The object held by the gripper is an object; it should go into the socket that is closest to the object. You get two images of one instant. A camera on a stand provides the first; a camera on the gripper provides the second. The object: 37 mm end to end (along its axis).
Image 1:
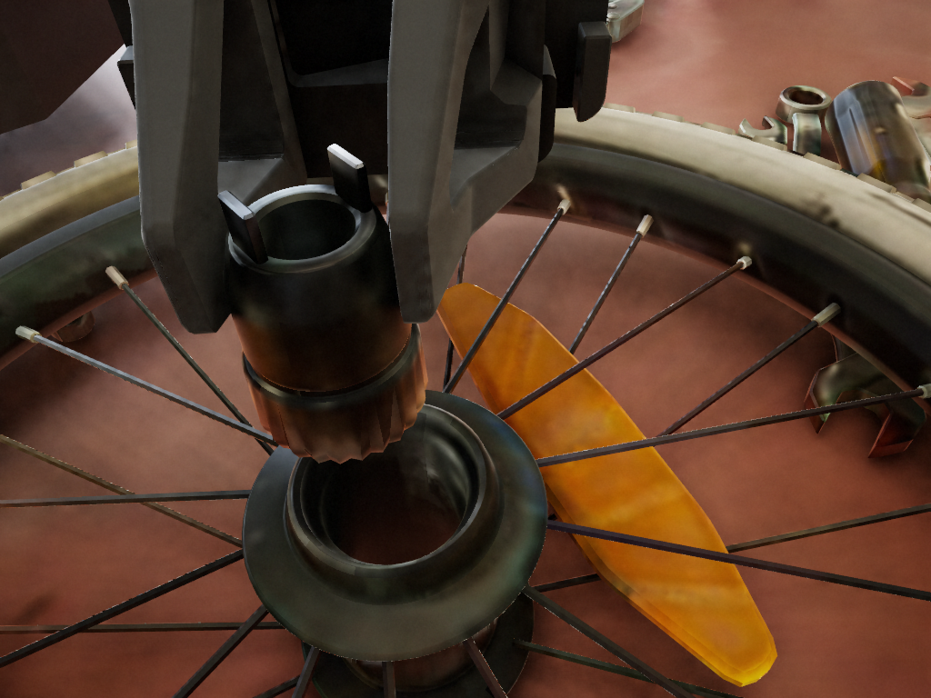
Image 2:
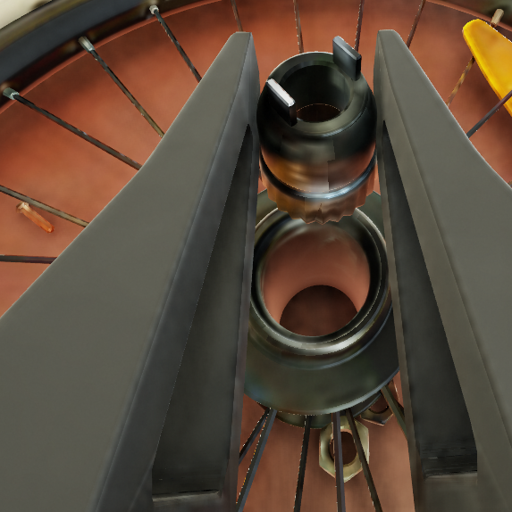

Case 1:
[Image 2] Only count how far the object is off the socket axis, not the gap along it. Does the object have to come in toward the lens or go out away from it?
in

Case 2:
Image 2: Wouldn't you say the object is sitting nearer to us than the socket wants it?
No

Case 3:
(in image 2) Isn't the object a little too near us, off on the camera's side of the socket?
No

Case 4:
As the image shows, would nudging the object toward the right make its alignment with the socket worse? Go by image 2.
Yes
